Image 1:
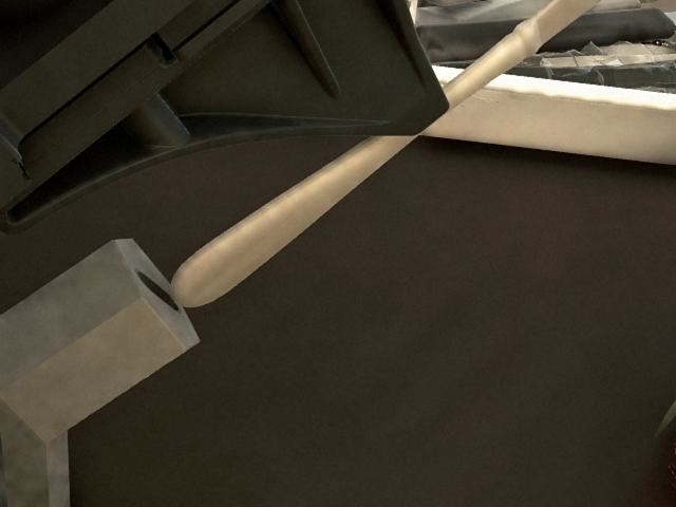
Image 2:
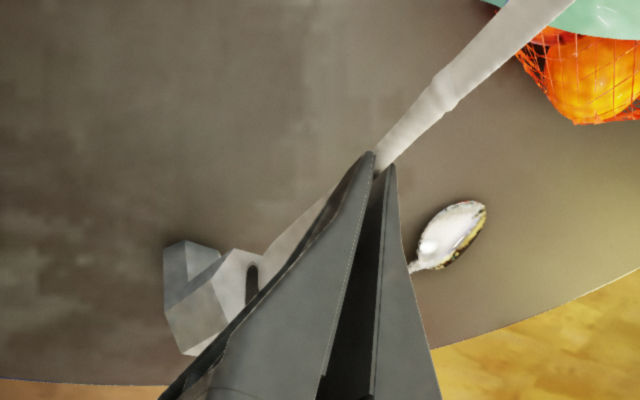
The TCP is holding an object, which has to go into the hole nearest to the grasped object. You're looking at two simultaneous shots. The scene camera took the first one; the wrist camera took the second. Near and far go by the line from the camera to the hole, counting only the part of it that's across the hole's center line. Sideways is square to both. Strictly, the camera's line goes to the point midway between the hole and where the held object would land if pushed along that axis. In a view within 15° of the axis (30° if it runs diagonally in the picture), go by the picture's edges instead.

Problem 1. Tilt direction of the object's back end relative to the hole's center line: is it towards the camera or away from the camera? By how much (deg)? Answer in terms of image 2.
2 degrees towards

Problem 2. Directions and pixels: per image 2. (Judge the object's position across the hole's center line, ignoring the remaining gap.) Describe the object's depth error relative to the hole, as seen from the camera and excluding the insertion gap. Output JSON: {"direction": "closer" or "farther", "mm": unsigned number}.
{"direction": "farther", "mm": 4.3}

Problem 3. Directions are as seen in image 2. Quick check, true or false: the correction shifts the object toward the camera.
True
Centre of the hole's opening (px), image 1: (158, 291)
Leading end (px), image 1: (174, 300)
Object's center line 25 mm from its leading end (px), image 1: (252, 242)
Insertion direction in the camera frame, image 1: [-0.83, 0.55, 0.07]
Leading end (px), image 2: (260, 281)
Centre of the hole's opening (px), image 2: (252, 290)
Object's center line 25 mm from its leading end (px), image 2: (288, 252)
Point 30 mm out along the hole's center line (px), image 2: (294, 263)
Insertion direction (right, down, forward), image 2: [-0.59, 0.43, 0.68]
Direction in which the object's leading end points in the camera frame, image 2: [-0.49, 0.54, 0.69]
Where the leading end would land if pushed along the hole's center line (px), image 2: (258, 283)
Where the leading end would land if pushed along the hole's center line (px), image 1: (168, 304)

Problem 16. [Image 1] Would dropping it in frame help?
No

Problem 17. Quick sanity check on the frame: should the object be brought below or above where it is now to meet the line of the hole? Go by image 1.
Above

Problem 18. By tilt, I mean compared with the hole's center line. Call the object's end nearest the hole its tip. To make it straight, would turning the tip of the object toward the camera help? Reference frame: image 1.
No
